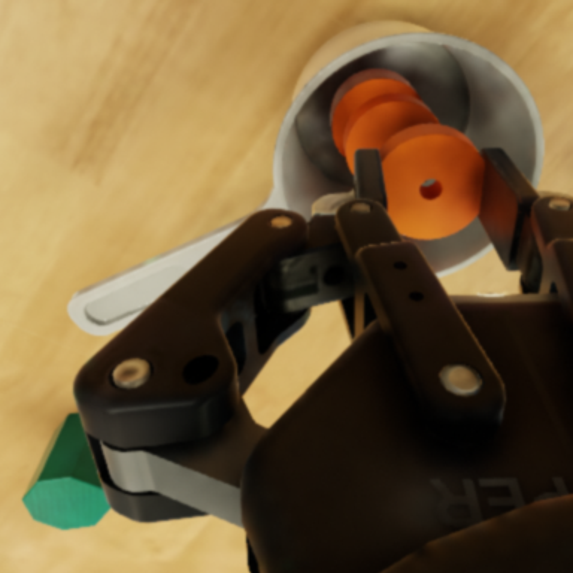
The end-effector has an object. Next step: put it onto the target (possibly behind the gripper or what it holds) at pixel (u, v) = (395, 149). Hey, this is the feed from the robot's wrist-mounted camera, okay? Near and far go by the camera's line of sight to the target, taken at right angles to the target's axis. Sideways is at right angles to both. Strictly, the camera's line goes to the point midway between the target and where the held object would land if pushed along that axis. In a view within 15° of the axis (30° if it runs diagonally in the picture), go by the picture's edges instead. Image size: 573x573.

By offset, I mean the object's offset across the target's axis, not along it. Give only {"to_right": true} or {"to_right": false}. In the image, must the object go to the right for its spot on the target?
{"to_right": false}
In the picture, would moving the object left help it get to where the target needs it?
Yes
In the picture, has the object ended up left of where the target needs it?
No
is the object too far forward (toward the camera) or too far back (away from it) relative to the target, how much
too far back, 3.4 mm
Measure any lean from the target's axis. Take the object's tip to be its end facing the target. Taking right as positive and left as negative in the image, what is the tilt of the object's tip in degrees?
3°
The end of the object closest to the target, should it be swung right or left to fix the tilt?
It should be swung left.
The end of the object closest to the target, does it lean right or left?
It leans right.
